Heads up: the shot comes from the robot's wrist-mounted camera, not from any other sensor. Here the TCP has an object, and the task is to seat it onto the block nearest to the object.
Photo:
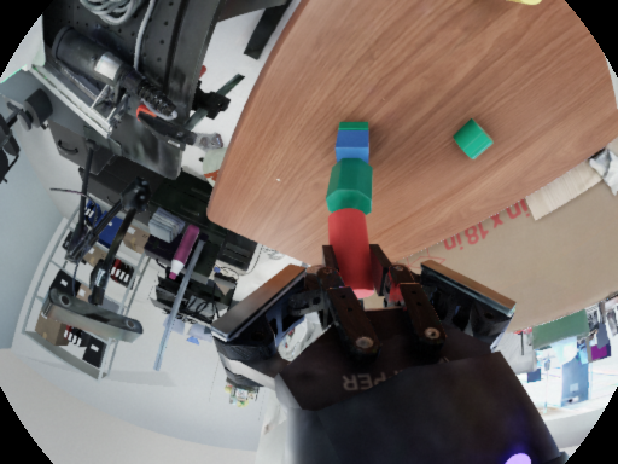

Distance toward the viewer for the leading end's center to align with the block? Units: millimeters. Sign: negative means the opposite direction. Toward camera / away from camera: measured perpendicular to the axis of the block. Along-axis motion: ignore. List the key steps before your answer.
Leading end at (346, 218), block at (348, 205)
Gap along the axis ≈ 14.3 mm
Pushed straight on, it lands at (348, 204)
Its miss has a component of 1.1 px toward the viewer
Scale that way ≈ 0.79 px/mm
Offset = 1.1 / 0.79 = 1.4 mm
Answer: -1.4

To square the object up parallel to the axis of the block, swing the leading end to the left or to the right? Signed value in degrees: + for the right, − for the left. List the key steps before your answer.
Leading end at (346, 218)
50 mm back along its center line: (351, 280)
If it were straight, that would be at (339, 277)
The difference has a component of 13.0 px to the right
At about 1.45 px/mm, that's 13.0 / 1.45 = 9.0 mm
Its tail end leans asin(9.0 / 50) = 10° that way, so its leading end points to the left
Answer: 10

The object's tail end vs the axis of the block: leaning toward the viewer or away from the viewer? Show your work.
If it were straight, the object would be seen about 53° from end-on
It's seen about 59° from end-on
Its tail end leans 59 - 53 = 6° away from the viewer, so its leading end points toward the viewer
Answer: Away

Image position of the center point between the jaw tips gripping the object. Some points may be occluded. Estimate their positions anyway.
(349, 256)

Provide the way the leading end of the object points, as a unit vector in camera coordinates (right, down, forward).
[0.00, -0.88, 0.47]

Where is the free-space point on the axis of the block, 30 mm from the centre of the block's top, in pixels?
(345, 236)
